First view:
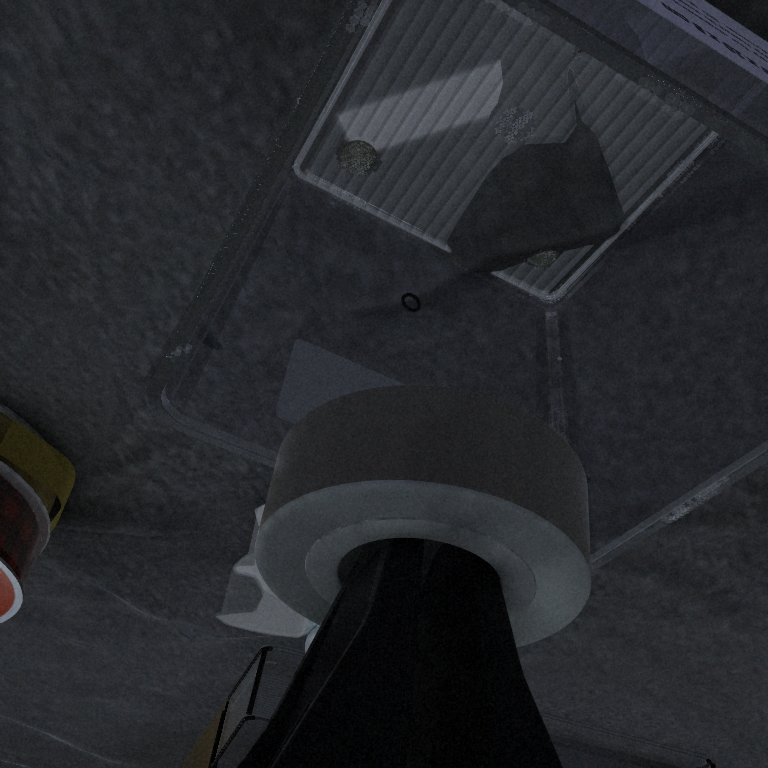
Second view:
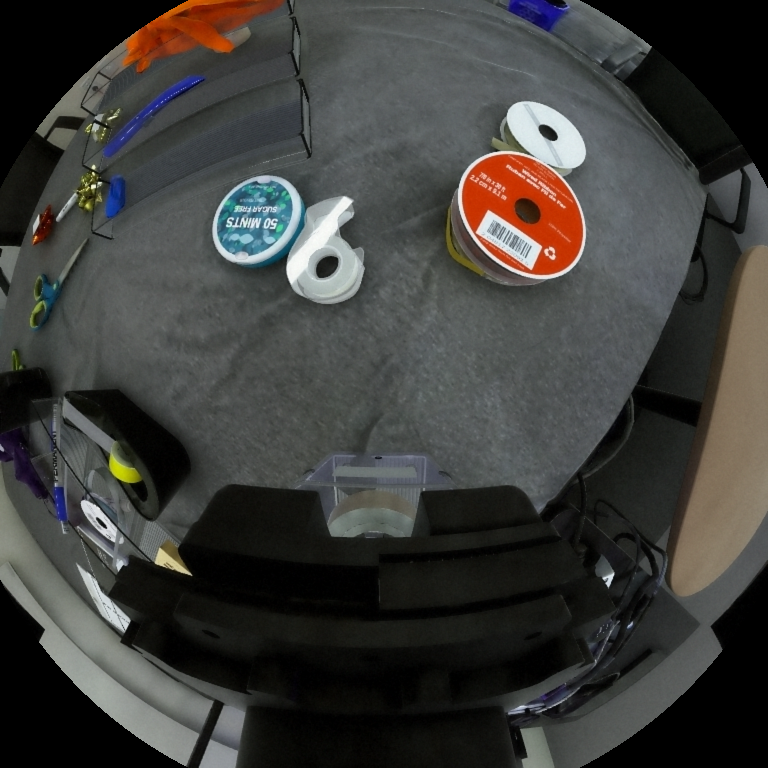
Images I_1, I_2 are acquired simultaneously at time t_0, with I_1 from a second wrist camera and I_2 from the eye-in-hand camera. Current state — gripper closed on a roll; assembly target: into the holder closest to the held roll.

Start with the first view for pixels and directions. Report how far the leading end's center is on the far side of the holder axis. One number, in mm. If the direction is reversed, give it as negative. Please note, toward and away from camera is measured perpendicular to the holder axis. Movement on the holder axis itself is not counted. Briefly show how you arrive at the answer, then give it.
The first view: leading end at (429, 486), holder at (516, 366)
The second view: leading end at (375, 530), holder at (375, 551)
Let g be the gap along the axis, d the offset away from the first view's camera, and s the offset to the right in the first view
s ≈ -13.7 mm
In the first view it looks 20.8 mm out along the axis: 0.73 g + 0.68 d + 0.05 s = 20.8
In the second view it looks -12.3 mm out along the axis: 0.66 g - 0.62 d + 0.43 s = -12.3
Solving: g = 9.9 mm, d = 20.9 mm
=> 20.9
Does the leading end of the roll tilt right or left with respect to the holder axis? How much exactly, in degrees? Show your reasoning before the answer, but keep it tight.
Leading end at (429, 486)
10 mm back along its center line: (424, 536)
If it were straight, that would be at (425, 536)
The difference has a component of 1.5 px left
At about 6.03 px/mm, that's 1.5 / 6.03 = 0.2 mm
Its rear end leans asin(0.2 / 10) = 1° that way, so its leading end points right
=> right, 1°
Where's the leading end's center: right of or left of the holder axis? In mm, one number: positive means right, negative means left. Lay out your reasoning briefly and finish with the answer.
Leading end at (429, 486), holder at (516, 366)
Gap along the axis ≈ 9.8 mm
Pushed straight in, it lands at (432, 442)
Its miss has a component of 80.5 px left
Scale that way ≈ 5.87 px/mm
Offset = 80.5 / 5.87 = 13.7 mm
=> -13.7
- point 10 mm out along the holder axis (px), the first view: (516, 413)
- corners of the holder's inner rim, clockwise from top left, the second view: (291, 483), (458, 486), (442, 597), (310, 593)
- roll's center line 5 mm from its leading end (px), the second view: (375, 535)
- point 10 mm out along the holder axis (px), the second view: (374, 562)
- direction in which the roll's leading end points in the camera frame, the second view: [0.00, -0.14, 0.99]
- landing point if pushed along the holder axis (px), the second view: (376, 520)
